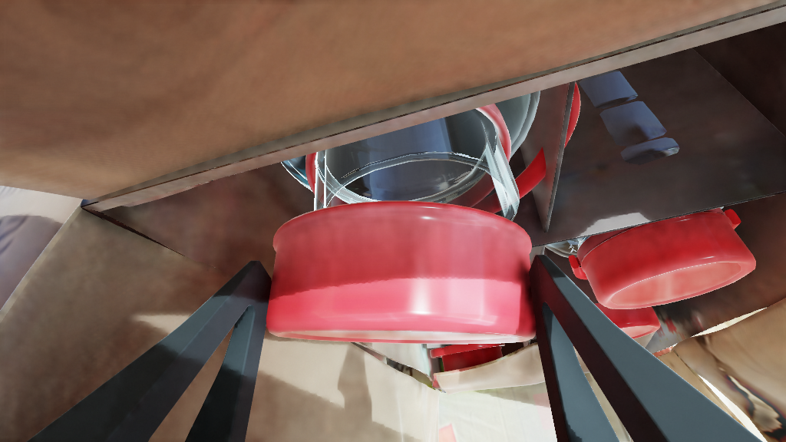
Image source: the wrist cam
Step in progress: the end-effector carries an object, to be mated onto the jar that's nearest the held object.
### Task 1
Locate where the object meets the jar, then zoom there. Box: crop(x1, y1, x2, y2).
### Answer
crop(230, 0, 640, 410)
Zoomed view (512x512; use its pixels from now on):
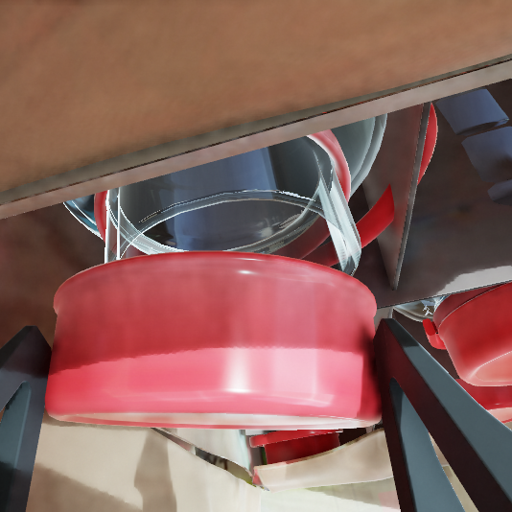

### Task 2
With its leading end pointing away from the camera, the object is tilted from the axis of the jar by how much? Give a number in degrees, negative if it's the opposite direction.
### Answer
-10.3

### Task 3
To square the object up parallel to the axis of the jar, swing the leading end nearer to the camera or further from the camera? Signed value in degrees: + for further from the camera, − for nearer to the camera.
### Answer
10.3

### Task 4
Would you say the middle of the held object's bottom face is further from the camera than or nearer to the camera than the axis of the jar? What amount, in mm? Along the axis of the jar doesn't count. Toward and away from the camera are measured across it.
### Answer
4 mm nearer

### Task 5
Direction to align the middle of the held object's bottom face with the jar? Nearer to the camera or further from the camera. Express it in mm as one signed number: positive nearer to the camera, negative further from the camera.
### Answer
-4

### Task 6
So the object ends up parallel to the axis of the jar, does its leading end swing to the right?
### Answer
no

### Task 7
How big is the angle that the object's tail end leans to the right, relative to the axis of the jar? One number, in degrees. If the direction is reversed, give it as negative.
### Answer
-7.2

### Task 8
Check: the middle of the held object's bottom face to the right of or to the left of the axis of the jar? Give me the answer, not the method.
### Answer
left

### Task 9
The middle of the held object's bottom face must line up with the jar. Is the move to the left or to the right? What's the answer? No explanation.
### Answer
right

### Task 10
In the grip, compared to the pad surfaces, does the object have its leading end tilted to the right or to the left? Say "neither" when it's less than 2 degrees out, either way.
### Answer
neither
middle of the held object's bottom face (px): [213, 315]
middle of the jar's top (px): [232, 283]
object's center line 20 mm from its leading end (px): [212, 371]
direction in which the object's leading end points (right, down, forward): [0.02, -0.93, 0.38]
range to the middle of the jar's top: 16.2 cm
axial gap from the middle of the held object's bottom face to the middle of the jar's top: 15 mm
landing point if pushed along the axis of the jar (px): [209, 280]
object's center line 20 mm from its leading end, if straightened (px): [219, 368]
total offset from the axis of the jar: 10 mm
